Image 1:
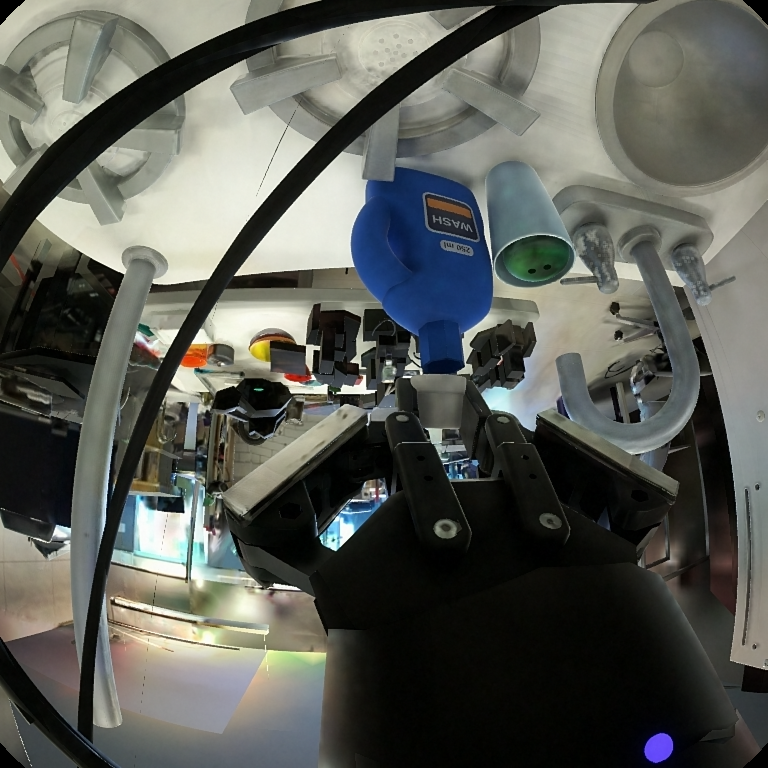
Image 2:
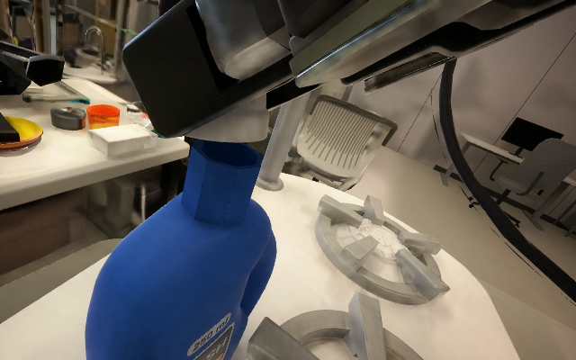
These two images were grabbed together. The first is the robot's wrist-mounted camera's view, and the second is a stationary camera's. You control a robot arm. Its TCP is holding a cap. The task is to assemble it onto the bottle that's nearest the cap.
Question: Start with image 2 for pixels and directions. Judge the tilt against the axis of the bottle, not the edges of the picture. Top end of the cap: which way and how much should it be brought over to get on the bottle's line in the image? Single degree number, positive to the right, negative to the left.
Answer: 11°

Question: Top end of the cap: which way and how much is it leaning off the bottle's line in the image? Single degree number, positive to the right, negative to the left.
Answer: -11°

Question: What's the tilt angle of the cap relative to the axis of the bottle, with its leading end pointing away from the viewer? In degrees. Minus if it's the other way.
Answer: -9

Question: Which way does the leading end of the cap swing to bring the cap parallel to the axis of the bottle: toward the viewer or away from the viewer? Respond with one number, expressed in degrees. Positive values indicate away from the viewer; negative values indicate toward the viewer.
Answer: 9

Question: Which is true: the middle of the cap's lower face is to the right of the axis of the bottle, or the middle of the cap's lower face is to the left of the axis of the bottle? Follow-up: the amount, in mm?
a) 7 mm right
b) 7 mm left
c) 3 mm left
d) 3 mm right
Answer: c

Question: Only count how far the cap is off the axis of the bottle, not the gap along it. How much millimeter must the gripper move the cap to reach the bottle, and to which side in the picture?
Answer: 3 mm to the right

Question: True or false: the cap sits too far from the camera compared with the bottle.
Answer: True
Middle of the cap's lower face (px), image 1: [438, 377]
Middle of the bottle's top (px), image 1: [443, 367]
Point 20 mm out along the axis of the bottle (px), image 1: [446, 410]
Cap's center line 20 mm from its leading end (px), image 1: [437, 421]
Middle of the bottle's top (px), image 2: [229, 151]
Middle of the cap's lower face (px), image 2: [222, 132]
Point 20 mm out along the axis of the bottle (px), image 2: [248, 80]
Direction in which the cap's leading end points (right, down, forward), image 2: [-0.12, 0.94, 0.32]
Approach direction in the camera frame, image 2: [-0.33, 0.84, 0.43]
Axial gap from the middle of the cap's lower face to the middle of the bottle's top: 3 mm
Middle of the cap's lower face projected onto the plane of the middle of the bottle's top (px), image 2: [219, 143]
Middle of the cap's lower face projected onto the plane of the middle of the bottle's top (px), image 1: [437, 370]
